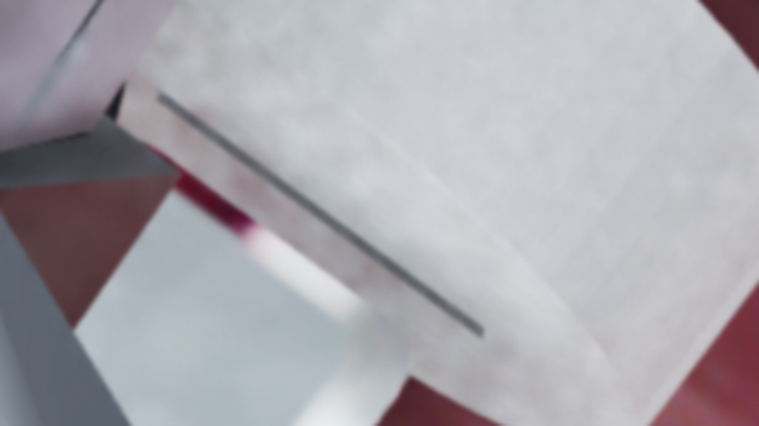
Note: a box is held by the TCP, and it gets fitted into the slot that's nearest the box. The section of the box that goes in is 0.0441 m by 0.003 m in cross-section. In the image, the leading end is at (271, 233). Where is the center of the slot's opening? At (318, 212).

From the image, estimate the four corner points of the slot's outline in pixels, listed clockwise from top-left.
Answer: (155, 86), (484, 328), (482, 339), (156, 100)

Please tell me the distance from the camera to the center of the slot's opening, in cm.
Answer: 46.1 cm

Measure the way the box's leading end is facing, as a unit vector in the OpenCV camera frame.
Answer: [0.60, -0.79, 0.12]

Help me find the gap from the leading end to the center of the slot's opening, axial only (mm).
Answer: 5 mm

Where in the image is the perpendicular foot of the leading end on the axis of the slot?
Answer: (289, 248)

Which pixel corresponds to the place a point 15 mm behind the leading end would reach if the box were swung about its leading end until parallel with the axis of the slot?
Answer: (188, 336)

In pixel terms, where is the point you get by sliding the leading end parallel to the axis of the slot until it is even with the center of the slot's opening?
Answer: (300, 197)

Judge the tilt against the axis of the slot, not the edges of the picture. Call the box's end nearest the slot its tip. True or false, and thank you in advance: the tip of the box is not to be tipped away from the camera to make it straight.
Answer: False

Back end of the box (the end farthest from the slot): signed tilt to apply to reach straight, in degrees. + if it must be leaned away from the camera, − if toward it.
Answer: -6°

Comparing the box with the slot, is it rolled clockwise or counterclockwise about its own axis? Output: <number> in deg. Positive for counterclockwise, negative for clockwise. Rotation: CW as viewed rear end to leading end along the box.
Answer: 2

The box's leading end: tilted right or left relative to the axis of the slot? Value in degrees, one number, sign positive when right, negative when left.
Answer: -1
